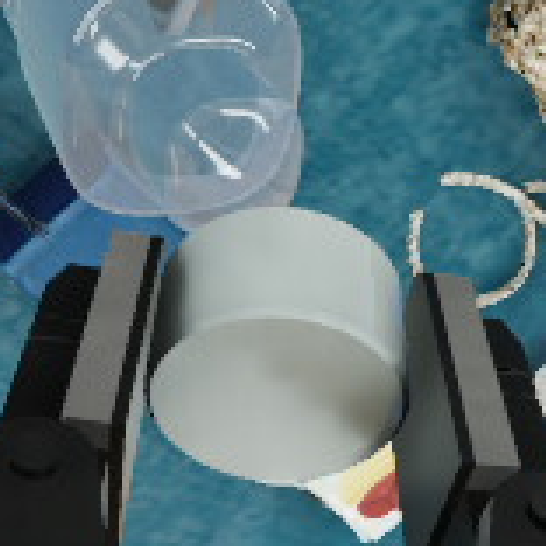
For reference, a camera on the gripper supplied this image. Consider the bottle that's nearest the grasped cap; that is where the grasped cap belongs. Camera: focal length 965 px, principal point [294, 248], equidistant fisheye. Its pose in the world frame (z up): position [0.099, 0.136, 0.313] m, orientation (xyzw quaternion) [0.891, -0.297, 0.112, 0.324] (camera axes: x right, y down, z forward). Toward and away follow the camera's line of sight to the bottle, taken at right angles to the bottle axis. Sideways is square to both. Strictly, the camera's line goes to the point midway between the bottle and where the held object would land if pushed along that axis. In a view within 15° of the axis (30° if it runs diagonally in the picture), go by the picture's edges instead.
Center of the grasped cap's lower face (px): [280, 303]
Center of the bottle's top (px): [234, 167]
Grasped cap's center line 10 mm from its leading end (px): [278, 358]
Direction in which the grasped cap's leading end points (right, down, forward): [0.02, -0.67, 0.75]
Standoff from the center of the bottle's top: 38.0 mm
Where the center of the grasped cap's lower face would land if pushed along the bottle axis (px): [194, 178]

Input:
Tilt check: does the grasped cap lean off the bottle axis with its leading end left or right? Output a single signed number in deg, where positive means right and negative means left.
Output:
25

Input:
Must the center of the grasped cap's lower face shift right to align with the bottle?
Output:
Yes

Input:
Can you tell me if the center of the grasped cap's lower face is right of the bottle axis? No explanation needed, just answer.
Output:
No

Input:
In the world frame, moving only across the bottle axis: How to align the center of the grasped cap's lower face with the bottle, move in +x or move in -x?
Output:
+x

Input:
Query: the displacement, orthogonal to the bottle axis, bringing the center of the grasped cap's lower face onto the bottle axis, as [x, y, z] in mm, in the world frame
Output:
[6.5, -3.2, 0.0]

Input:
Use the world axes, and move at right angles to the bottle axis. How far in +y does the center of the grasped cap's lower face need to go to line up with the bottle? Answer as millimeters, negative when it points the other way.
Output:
-3.2

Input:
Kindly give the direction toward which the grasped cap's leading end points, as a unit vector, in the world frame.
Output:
[0.43, -0.08, -0.90]
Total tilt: 26°
